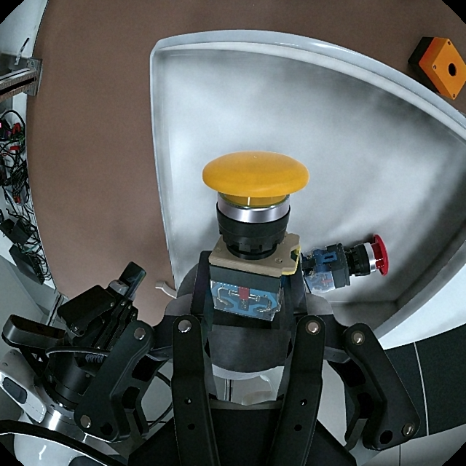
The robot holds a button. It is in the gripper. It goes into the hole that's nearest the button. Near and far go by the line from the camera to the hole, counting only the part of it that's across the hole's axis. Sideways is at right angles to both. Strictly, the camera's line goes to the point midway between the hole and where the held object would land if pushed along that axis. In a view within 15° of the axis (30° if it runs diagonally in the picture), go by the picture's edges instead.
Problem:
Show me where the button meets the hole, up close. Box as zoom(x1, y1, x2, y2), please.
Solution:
zoom(140, 140, 410, 410)
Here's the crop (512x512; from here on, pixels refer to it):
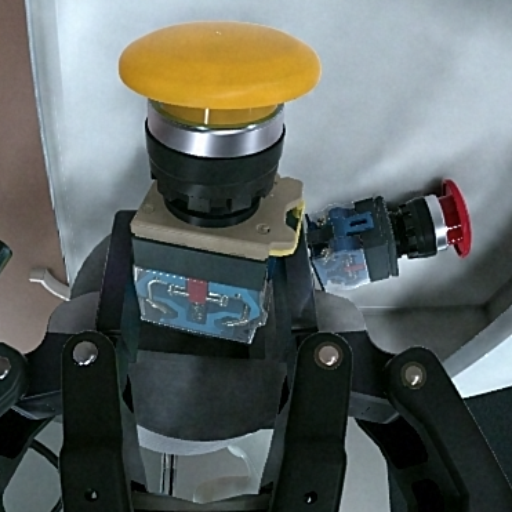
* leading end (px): [205, 299]
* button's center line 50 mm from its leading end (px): [213, 164]
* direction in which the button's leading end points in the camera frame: [0.01, 0.81, 0.59]
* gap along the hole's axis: 0.61 cm
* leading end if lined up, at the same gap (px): [205, 301]
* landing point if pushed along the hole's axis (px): [202, 308]
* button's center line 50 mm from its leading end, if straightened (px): [247, 189]
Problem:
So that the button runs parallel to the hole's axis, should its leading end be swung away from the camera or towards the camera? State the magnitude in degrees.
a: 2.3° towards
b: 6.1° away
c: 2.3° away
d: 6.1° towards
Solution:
b
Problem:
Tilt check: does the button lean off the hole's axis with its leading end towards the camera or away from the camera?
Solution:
towards
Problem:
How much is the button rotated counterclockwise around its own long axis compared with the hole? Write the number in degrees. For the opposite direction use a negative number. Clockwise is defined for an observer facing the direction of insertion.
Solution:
-13.3
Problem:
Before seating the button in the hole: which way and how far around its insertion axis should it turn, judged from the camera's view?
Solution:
counterclockwise 13.3°
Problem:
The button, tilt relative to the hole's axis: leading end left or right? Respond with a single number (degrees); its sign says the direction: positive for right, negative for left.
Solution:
10.5
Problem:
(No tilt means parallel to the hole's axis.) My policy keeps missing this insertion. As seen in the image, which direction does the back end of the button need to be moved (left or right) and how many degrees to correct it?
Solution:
Right, 10.5 degrees
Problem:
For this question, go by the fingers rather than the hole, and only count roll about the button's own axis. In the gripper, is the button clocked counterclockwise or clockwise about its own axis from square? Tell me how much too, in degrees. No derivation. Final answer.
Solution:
clockwise, 12.8°
